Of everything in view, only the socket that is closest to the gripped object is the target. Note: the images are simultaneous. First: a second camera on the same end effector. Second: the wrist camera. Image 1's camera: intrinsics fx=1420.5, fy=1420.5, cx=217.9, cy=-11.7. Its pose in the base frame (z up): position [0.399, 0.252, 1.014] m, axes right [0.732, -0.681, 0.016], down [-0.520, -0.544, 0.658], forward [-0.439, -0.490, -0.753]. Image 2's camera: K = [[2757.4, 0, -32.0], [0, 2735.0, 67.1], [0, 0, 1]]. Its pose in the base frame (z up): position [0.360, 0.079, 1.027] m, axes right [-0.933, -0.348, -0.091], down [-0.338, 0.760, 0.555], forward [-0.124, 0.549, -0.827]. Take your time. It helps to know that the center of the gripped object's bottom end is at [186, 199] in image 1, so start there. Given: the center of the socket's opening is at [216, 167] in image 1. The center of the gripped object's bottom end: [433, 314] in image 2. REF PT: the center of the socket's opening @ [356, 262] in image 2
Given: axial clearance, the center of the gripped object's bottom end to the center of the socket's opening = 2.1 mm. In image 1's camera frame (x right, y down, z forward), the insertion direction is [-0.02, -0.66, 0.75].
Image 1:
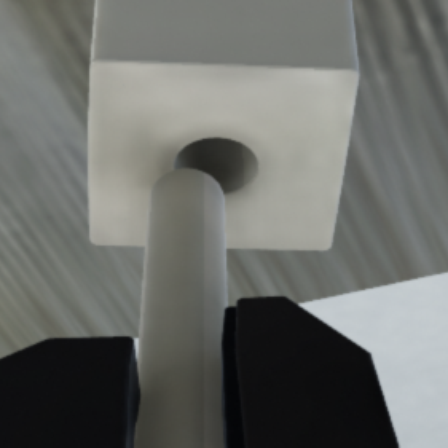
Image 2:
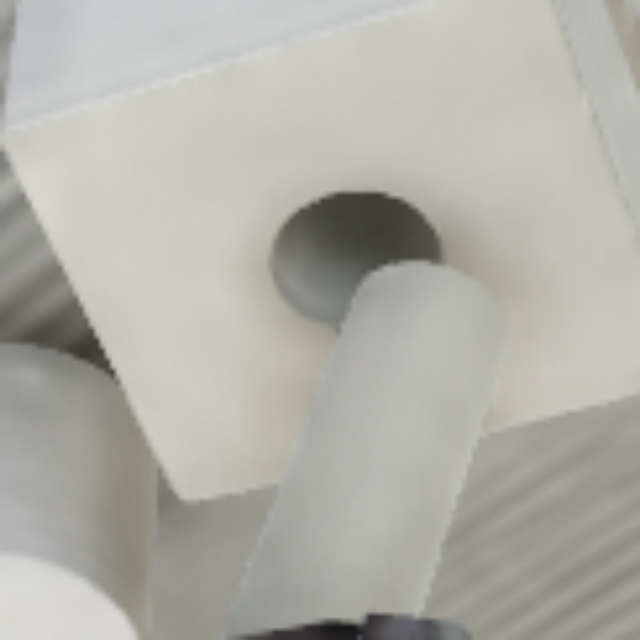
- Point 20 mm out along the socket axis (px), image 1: [219, 314]
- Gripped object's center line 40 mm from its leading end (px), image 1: [181, 441]
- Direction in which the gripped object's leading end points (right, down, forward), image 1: [-0.01, -0.39, 0.92]
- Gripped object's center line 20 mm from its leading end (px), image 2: [332, 594]
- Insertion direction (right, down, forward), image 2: [0.09, -0.56, 0.83]
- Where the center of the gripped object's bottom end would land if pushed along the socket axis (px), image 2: [431, 290]
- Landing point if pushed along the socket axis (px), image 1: [186, 185]
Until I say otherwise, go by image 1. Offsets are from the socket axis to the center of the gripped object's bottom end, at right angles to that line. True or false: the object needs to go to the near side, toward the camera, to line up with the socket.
True
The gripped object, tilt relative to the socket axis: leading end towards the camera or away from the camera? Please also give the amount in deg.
Away, 18.3°
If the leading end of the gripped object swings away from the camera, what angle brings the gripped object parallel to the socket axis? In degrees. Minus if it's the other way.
-18.3
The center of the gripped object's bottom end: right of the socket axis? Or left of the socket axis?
Left
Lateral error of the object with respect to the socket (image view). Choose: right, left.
Left
